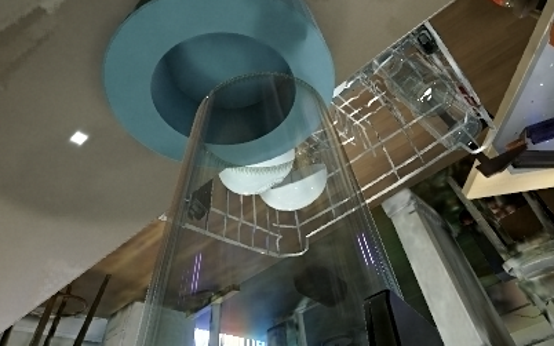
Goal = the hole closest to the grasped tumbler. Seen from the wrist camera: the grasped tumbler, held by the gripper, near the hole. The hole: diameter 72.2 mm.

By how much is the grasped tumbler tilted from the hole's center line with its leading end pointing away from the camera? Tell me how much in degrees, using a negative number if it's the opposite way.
0
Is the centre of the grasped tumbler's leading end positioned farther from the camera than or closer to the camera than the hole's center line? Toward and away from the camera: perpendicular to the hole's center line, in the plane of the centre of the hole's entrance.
Farther
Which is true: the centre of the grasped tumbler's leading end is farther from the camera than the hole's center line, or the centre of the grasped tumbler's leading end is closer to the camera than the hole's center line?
Farther
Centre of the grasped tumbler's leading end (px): [263, 125]
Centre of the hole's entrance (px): [226, 95]
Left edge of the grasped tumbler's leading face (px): [195, 127]
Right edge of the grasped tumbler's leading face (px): [327, 123]
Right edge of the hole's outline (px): [295, 95]
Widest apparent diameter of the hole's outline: 146 px
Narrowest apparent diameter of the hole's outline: 112 px
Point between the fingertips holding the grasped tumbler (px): [285, 338]
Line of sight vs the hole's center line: 38 degrees
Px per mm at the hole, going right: 2.0
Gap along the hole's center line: 14.1 mm
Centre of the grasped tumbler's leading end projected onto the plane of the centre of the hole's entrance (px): [262, 107]
